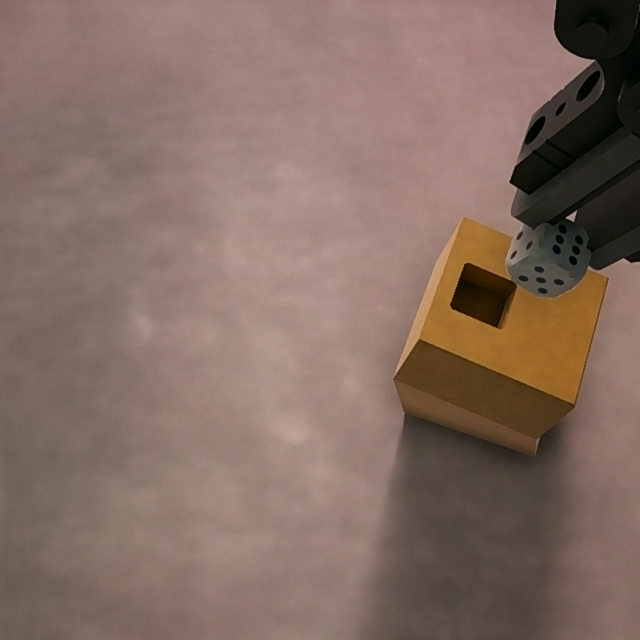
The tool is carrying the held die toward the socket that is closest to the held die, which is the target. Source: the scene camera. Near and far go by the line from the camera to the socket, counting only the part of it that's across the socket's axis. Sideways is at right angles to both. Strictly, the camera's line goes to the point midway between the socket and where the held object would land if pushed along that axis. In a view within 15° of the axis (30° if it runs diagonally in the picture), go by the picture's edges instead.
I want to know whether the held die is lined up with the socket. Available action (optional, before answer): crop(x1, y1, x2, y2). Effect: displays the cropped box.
crop(390, 200, 620, 430)
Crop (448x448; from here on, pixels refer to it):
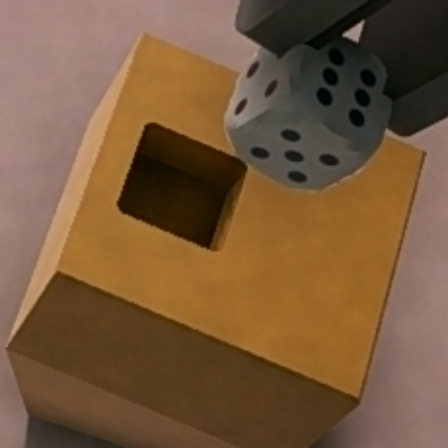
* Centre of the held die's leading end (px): (272, 130)
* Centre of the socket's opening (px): (183, 186)
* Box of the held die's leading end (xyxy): [211, 55, 330, 205]
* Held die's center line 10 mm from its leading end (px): (331, 95)
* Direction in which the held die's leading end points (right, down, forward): [-0.42, 0.31, 0.85]
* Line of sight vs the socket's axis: 33°
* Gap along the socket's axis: 25 mm
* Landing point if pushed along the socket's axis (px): (195, 229)
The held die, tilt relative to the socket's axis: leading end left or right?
Left
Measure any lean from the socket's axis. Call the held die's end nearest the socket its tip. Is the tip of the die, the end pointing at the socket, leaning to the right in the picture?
No
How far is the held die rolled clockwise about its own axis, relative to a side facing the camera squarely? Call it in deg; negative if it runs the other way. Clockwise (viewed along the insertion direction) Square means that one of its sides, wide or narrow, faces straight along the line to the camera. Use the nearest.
-34
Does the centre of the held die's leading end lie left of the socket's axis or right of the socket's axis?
Right
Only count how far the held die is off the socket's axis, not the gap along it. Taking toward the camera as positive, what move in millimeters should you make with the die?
-4 mm
